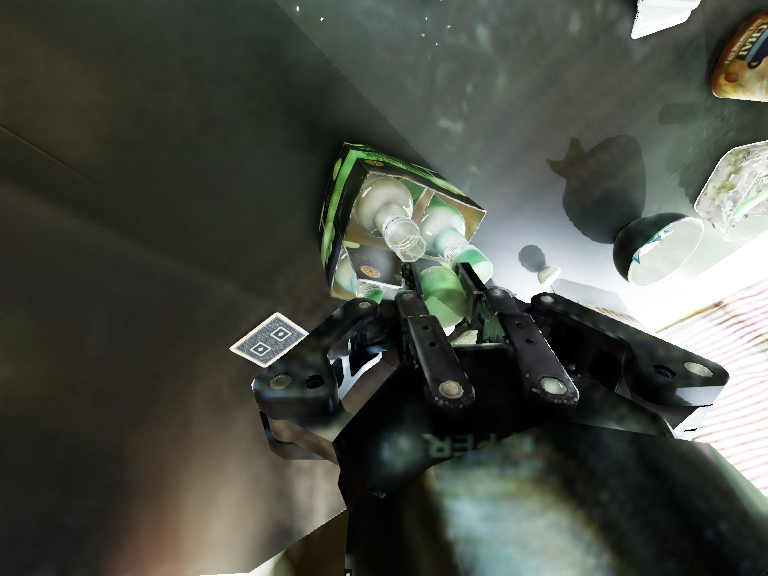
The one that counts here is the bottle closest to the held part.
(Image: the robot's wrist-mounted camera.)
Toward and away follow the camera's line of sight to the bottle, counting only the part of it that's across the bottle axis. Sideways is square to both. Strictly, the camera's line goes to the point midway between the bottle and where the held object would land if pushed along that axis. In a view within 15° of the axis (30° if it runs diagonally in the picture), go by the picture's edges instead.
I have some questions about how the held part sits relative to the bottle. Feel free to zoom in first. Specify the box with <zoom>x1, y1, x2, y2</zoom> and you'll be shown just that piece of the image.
<zoom>340, 210, 470, 340</zoom>
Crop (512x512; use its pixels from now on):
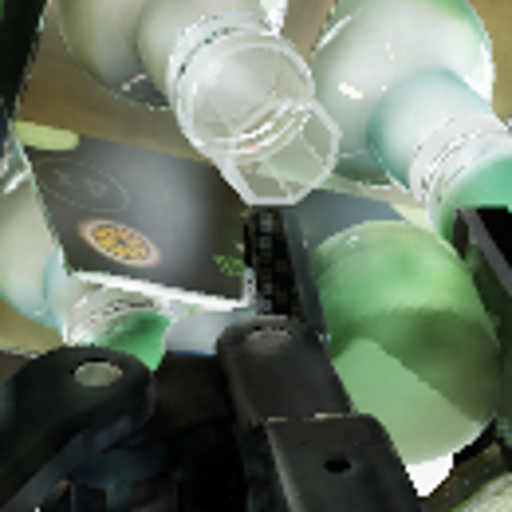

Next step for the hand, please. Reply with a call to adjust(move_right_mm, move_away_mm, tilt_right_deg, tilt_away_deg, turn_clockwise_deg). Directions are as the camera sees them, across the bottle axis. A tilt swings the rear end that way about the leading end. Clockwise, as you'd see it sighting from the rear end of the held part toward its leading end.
adjust(0.4, -2.6, 9, 13, 0)
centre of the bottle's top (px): (282, 154)
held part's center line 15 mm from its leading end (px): (397, 358)
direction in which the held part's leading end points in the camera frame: [-0.01, -0.52, 0.86]
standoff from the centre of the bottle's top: 37.8 mm
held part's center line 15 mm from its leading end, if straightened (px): (424, 365)
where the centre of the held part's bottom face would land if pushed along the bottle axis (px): (287, 165)
